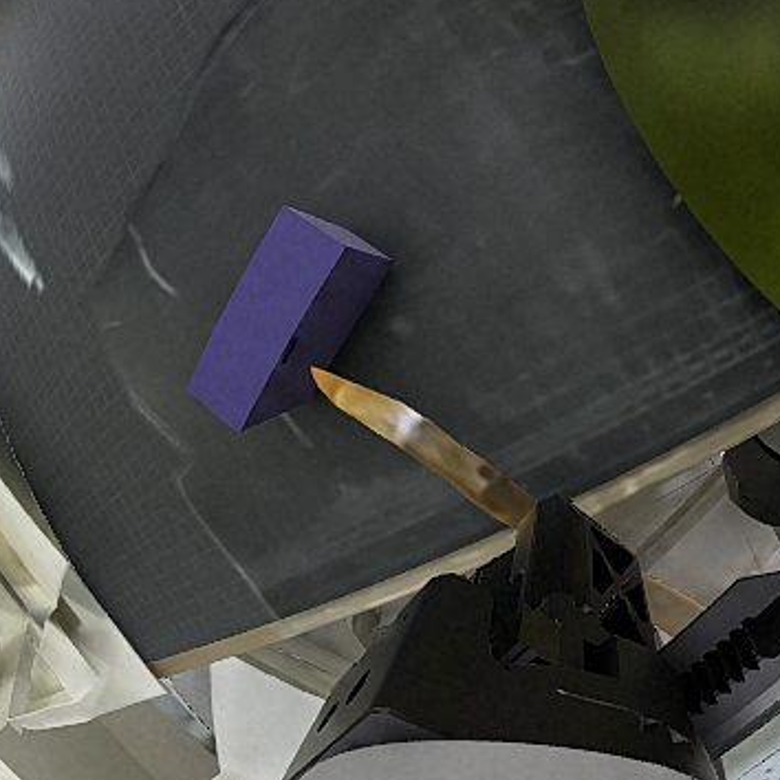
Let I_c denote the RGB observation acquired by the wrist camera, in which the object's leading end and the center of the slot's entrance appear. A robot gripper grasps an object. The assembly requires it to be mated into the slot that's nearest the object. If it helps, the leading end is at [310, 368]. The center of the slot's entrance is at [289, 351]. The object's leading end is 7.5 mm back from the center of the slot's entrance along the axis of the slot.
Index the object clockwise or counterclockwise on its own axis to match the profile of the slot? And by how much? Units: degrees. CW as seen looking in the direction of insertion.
Can't tell exactly from this view: probably between 15.0 deg clockwise and 23.0 deg counterclockwise. I'd look again from closer, or from another side.
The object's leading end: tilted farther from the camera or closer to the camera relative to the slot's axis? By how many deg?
1.2 deg closer
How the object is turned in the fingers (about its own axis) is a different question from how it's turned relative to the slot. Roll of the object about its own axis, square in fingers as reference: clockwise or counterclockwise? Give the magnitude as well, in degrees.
Can't tell exactly from this view: somewhere between 13.0 deg clockwise and 26.0 deg counterclockwise. A closer look or another angle would help.
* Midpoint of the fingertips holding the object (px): [548, 526]
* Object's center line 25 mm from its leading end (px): [379, 418]
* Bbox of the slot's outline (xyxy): [280, 336, 299, 365]
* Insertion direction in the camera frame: [-0.81, -0.58, -0.02]
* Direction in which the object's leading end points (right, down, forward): [-0.81, -0.58, -0.04]
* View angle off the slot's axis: 70.6 deg
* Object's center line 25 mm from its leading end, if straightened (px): [378, 419]
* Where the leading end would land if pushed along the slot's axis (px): [290, 353]
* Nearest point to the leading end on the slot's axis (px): [309, 366]
